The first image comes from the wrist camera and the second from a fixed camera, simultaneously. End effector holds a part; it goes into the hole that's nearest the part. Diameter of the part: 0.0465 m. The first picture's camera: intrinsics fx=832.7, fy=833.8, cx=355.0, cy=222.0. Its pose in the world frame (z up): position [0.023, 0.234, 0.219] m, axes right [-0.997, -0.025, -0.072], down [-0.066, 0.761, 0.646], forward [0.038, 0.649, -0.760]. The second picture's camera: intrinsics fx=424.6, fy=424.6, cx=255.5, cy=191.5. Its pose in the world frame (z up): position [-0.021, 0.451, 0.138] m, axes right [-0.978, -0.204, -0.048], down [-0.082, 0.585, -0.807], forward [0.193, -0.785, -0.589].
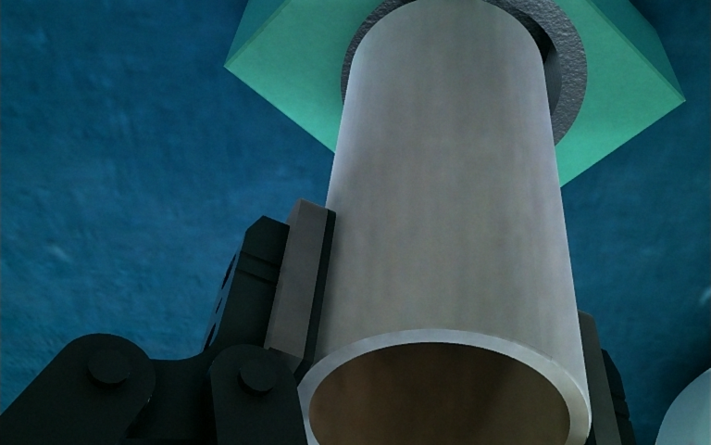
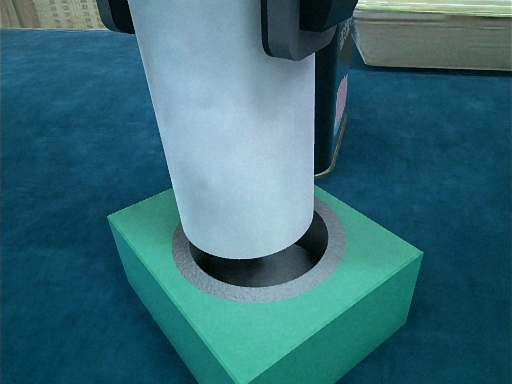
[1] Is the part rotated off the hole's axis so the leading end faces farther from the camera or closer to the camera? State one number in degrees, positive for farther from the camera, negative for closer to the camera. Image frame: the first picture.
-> -1.6
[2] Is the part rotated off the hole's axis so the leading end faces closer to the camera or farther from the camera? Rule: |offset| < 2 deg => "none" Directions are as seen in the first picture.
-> none
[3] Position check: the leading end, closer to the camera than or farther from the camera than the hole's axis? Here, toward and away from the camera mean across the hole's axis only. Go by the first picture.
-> closer
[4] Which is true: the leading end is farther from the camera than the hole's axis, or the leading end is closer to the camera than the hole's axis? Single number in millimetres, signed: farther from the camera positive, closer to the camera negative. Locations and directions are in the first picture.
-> -5
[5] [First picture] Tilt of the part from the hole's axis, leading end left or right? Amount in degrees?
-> 1.4 deg right
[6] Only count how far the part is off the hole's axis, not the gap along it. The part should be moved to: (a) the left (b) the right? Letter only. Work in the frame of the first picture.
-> b
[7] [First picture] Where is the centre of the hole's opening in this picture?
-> (461, 88)
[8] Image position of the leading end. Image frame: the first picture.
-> (445, 84)
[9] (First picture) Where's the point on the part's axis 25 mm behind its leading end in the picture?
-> (443, 147)
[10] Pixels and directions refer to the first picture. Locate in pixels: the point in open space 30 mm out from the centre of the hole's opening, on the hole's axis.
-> (465, 159)
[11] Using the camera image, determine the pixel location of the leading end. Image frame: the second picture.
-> (247, 211)
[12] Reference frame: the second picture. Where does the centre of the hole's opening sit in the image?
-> (258, 234)
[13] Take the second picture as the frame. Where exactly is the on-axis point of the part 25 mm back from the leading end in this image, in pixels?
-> (240, 151)
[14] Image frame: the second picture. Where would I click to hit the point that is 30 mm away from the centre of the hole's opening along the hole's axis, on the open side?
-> (254, 162)
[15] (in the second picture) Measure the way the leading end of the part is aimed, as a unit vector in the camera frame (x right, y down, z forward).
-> [0.07, 0.79, 0.61]
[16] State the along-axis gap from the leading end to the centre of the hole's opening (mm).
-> 6
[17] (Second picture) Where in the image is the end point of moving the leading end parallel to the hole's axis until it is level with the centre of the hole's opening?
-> (248, 224)
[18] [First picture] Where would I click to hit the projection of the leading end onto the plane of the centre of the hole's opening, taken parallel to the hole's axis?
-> (445, 71)
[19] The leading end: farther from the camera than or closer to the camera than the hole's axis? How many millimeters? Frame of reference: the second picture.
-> 6 mm farther
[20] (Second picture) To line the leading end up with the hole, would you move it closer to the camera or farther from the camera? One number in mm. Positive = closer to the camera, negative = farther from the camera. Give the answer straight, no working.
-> +6
